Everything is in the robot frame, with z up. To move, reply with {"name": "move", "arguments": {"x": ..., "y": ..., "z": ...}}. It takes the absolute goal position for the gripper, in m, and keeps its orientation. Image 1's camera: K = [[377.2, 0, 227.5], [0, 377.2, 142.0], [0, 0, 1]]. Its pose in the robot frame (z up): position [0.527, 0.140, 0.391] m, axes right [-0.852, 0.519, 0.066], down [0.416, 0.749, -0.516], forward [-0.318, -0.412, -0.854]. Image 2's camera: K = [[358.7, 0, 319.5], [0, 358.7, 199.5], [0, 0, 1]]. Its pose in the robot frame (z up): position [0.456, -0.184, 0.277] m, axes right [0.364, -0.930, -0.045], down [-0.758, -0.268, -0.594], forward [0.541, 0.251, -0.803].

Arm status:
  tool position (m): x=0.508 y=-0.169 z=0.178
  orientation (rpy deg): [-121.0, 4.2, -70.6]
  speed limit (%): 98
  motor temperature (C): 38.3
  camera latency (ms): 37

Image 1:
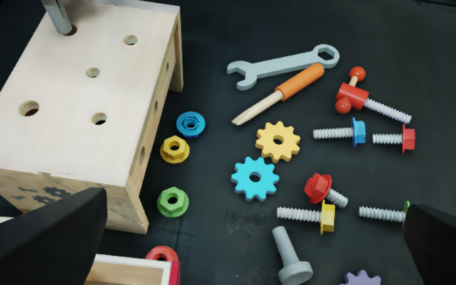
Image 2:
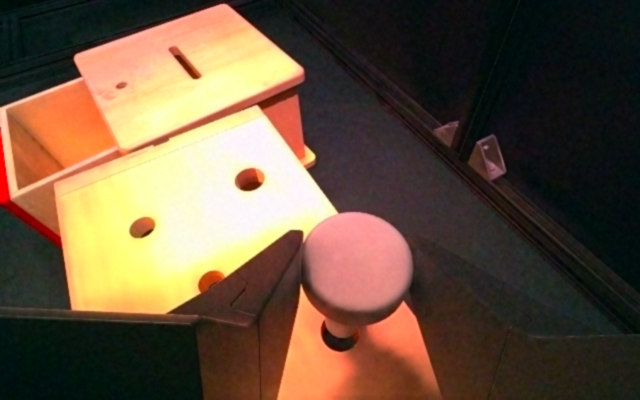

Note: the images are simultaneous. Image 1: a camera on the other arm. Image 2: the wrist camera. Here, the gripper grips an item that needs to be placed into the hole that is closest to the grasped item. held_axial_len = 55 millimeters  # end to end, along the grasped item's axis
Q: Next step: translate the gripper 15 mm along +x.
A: {"name": "move", "arguments": {"x": 0.523, "y": -0.169, "z": 0.178}}
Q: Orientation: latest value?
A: [-121.0, 4.2, -70.6]
